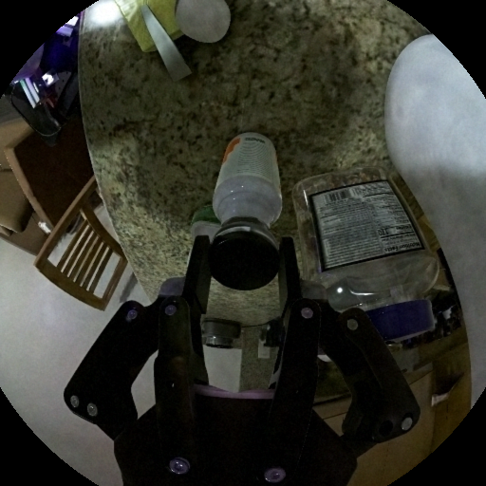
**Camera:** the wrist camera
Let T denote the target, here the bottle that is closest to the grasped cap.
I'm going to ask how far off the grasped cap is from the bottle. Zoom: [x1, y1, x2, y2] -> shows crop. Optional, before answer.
[190, 170, 290, 270]
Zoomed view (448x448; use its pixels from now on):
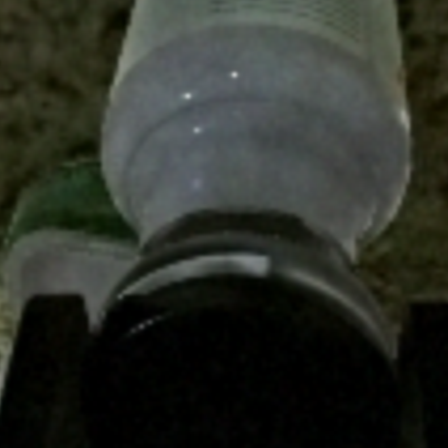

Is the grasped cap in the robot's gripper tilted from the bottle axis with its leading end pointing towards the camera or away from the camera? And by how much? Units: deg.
20° away
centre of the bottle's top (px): (245, 282)
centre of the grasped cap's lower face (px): (241, 365)
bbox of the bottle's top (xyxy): [134, 205, 357, 346]
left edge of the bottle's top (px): (134, 274)
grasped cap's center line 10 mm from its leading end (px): (237, 413)
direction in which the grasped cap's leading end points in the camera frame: [0.06, -0.56, 0.82]
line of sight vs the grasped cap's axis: 37°
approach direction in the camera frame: [0.07, -0.82, 0.57]
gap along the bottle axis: 14.0 mm
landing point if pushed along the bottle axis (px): (248, 281)
